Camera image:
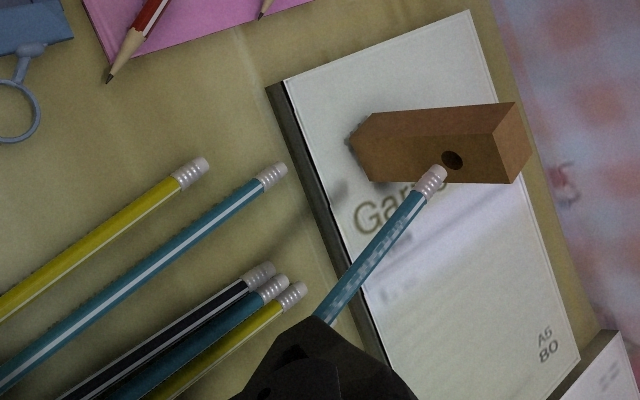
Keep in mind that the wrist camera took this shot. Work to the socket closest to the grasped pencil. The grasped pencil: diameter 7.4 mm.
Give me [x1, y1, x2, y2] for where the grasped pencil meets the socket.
[380, 110, 510, 240]
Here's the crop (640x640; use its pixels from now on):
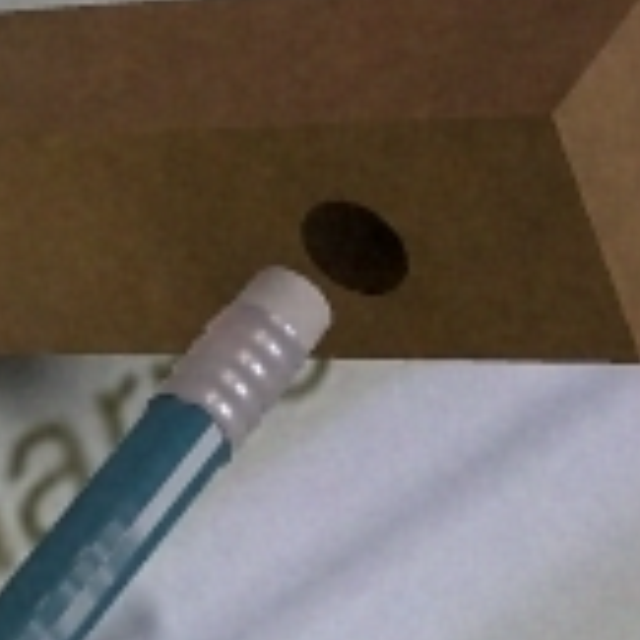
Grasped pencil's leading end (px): x=296, y=296
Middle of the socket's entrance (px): x=354, y=248
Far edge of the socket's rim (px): x=329, y=279
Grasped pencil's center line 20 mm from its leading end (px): x=152, y=476
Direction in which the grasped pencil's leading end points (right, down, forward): [0.59, -0.66, 0.46]
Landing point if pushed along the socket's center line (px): x=367, y=204
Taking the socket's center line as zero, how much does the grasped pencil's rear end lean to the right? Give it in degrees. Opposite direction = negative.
-1
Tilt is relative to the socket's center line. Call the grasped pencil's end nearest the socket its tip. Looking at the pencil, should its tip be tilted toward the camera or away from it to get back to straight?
away
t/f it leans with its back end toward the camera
false
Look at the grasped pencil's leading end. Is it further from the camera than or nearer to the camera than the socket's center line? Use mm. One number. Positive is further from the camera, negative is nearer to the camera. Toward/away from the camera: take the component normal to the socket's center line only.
-4.8
